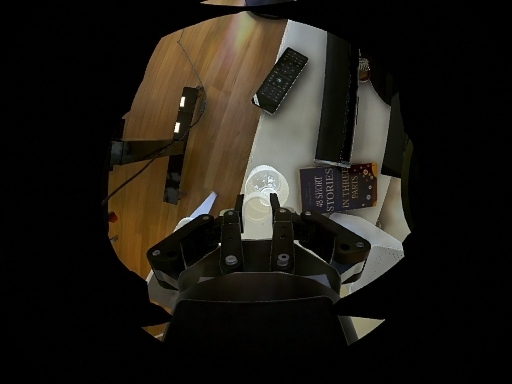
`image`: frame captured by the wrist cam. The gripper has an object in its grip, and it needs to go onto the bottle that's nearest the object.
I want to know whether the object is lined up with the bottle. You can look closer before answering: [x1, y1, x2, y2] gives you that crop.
[220, 150, 320, 250]
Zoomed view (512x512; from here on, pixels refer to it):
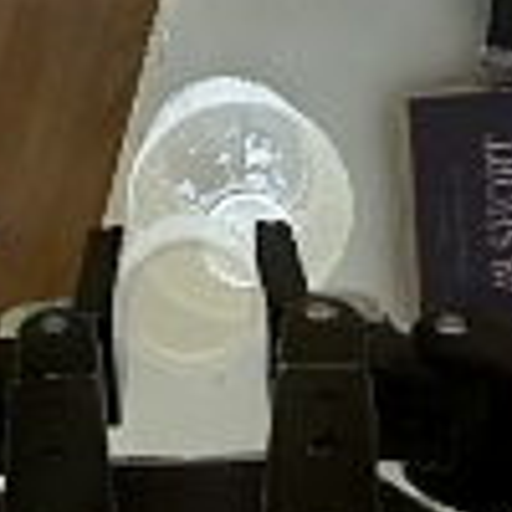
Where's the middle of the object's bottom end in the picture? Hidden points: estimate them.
[190, 285]
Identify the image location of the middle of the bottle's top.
[249, 243]
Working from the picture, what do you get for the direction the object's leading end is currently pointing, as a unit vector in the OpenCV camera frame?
[0.00, -0.26, 0.97]
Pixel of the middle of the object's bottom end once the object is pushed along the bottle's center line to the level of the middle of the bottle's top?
[190, 231]
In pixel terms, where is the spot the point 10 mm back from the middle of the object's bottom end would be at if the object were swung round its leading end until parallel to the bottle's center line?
[190, 299]
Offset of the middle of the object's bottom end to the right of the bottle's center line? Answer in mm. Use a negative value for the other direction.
-13.9
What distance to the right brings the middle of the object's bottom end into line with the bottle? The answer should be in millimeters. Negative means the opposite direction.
13.9
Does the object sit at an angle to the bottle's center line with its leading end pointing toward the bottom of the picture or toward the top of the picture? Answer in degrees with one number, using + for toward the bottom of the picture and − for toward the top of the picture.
-4
